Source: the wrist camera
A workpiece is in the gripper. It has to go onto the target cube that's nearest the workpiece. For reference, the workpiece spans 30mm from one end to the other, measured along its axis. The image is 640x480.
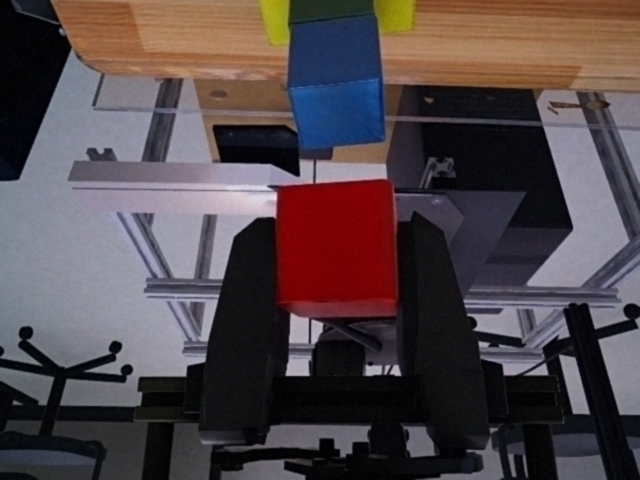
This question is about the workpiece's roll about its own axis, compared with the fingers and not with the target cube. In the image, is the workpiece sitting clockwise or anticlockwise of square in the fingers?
anticlockwise
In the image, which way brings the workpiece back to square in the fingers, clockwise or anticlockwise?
clockwise
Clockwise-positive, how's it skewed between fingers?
-6°
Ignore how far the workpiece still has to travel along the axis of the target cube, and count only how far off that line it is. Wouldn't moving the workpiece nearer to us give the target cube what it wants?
No
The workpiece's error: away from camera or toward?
Toward the camera.
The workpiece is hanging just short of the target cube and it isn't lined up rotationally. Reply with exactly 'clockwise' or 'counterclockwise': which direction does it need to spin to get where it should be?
clockwise
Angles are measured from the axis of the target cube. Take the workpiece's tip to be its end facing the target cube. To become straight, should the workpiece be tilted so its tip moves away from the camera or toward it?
It should be tilted so its tip moves away from the camera.
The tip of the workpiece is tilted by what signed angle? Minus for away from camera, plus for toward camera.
+15°
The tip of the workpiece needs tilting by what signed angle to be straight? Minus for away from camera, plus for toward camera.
-15°
